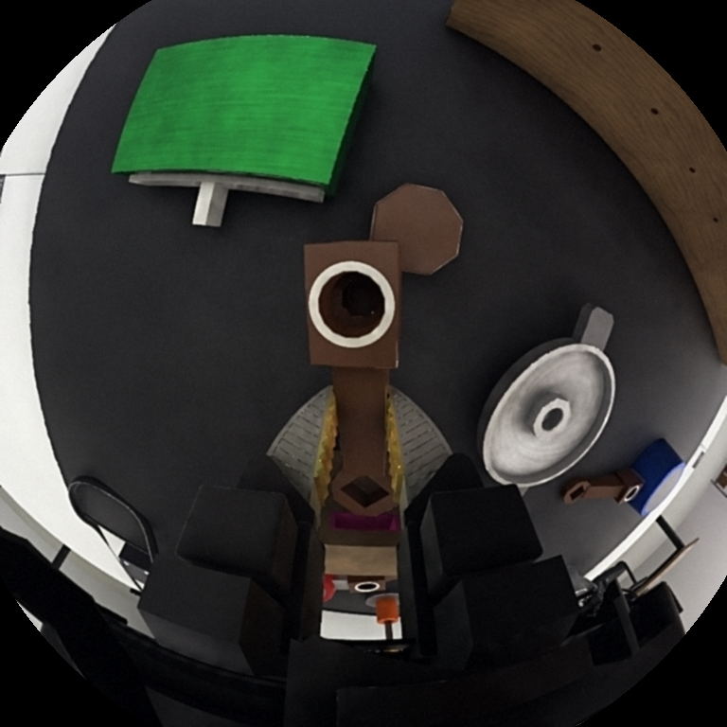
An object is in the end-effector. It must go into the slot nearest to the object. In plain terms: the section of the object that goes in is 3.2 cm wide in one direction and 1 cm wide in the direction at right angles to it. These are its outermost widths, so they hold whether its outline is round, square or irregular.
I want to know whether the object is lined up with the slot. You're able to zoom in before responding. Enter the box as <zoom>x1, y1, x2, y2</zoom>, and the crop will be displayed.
<zoom>260, 220, 610, 570</zoom>
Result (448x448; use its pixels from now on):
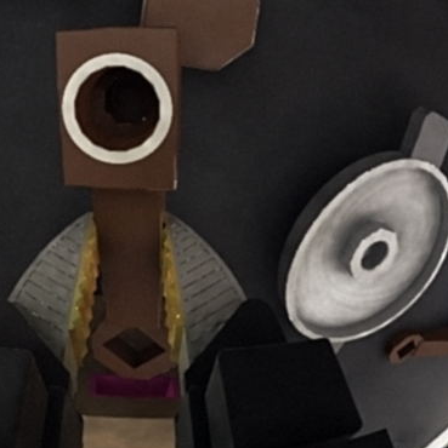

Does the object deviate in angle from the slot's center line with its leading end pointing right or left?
Right

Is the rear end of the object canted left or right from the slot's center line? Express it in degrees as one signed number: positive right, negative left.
-7

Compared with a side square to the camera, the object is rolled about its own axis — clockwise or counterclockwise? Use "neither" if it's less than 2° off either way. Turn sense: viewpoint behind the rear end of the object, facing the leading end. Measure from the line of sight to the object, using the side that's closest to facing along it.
Clockwise

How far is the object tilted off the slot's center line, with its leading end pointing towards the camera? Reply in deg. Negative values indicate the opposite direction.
1

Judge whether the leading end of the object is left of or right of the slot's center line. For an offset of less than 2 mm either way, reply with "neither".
neither

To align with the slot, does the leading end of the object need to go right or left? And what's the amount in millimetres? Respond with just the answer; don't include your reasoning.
0.7 mm right

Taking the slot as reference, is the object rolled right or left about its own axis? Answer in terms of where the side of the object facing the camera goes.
Left

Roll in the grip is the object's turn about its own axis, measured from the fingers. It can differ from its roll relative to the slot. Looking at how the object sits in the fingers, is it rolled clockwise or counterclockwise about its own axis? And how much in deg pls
9° clockwise
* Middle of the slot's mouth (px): (134, 386)
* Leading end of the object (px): (136, 369)
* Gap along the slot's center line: 11.9 mm
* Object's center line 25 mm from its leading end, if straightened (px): (144, 327)
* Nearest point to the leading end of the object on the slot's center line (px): (138, 369)
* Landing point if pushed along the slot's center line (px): (132, 386)
